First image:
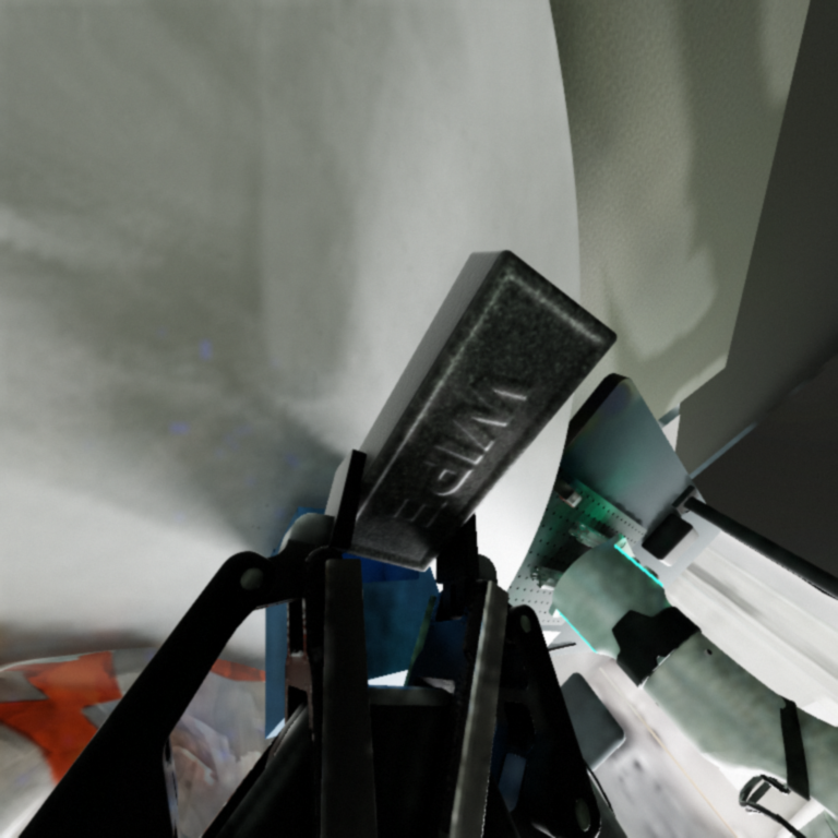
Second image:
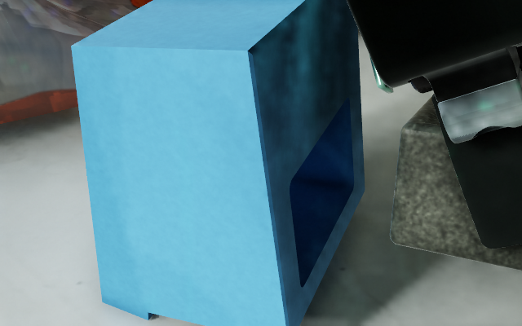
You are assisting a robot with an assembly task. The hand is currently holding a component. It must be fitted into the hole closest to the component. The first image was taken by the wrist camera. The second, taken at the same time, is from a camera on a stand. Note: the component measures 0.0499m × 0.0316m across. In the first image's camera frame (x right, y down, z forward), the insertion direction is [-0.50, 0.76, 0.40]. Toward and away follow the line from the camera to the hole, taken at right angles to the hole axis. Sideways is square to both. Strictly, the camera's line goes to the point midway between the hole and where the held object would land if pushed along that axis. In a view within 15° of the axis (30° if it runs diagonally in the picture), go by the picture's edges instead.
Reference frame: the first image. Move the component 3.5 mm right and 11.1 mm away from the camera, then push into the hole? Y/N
No. Swing the component's back end 3° toward the camera, pivoting on its leading end. Roll it 14° counterclockwise, as seen from its back end. Then make that move, and guide it straight in.
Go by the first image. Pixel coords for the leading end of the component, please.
(376, 534)
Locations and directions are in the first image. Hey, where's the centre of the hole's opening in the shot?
(372, 550)
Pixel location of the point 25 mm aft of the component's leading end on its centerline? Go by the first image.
(401, 498)
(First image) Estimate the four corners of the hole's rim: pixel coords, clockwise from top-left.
(323, 522), (403, 526), (420, 579), (329, 584)
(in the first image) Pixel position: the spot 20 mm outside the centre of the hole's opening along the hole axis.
(389, 528)
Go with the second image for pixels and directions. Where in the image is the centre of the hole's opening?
(326, 186)
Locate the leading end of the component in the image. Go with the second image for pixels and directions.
(413, 159)
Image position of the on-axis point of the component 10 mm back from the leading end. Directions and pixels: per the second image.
(450, 164)
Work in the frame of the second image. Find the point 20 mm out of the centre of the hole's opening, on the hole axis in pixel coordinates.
(397, 194)
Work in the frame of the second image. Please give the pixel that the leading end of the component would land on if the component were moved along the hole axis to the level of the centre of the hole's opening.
(336, 151)
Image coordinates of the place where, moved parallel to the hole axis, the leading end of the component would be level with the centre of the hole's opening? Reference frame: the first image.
(357, 560)
